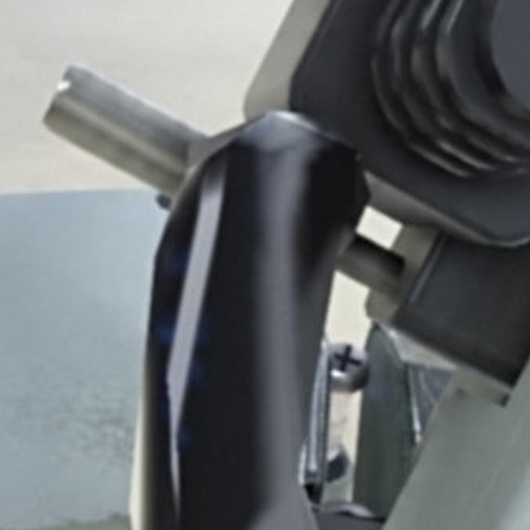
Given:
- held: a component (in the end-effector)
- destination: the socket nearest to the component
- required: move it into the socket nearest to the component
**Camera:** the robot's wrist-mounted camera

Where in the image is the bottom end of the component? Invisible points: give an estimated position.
x=323, y=450

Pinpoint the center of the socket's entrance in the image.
x=319, y=462

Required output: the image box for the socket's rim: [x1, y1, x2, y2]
[290, 443, 347, 482]

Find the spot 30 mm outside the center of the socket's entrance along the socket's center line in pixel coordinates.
x=358, y=289

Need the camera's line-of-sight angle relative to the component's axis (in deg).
30 deg

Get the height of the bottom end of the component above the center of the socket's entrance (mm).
2.6 mm

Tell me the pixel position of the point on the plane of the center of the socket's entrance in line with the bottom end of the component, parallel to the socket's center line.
x=320, y=464

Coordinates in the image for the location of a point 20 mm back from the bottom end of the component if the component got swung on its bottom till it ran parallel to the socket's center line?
x=349, y=337

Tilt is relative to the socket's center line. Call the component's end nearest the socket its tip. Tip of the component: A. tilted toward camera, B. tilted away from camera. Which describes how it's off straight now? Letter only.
B
